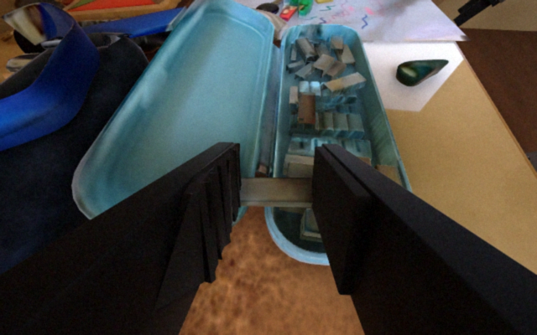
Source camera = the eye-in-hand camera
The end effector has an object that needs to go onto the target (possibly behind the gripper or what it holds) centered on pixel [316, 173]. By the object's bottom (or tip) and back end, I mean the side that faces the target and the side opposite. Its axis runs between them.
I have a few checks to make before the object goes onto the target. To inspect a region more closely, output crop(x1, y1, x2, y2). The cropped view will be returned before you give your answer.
crop(160, 95, 400, 335)
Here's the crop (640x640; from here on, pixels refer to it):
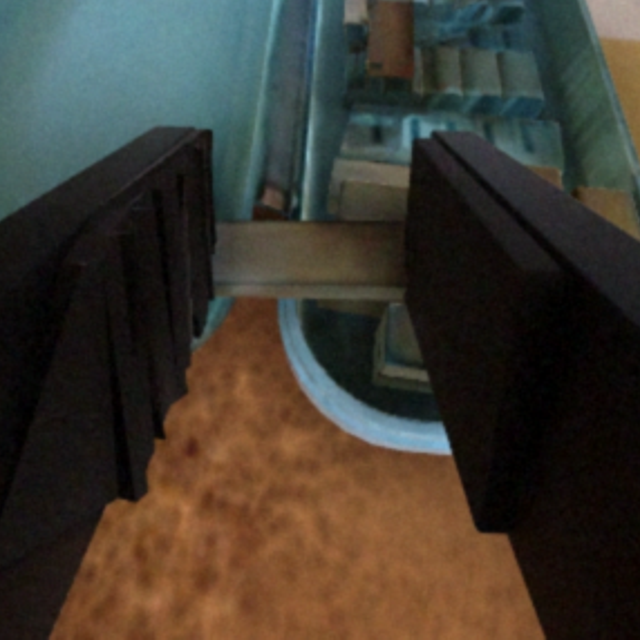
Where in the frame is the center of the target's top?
[417, 210]
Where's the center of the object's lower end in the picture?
[308, 266]
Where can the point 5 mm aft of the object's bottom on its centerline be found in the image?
[308, 255]
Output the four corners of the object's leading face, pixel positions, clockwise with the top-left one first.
[220, 235], [398, 236], [404, 299], [214, 297]
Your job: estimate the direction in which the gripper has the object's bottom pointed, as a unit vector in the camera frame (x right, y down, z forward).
[0.03, 0.51, 0.86]
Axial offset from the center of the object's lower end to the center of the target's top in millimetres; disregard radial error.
7.3 mm
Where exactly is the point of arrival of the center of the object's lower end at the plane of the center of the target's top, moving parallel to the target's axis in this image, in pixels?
[308, 280]
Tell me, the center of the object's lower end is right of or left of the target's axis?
left
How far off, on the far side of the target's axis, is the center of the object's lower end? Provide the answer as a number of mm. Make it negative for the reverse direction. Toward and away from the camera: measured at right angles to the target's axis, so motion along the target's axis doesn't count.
-20.8
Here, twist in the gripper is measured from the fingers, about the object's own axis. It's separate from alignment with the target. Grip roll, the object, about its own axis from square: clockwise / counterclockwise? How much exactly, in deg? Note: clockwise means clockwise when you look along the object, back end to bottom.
counterclockwise, 1°
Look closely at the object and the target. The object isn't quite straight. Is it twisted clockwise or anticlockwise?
anticlockwise
